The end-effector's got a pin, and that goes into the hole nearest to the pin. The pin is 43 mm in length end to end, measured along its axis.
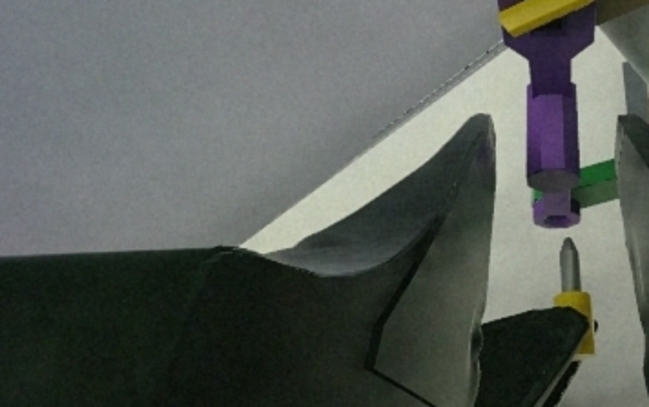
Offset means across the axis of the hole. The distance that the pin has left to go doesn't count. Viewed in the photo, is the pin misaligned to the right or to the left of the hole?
Right
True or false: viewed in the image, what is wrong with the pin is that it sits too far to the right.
True
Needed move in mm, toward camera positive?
6.0 mm
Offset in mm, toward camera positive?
-6.0 mm
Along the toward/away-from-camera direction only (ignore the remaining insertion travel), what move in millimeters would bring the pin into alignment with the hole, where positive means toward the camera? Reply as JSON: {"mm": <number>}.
{"mm": 6.0}
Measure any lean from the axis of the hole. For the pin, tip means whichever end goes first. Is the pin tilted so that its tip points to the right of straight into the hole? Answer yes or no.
no
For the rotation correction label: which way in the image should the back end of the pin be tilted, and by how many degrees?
Left, 2°
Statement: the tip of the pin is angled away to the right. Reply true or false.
false
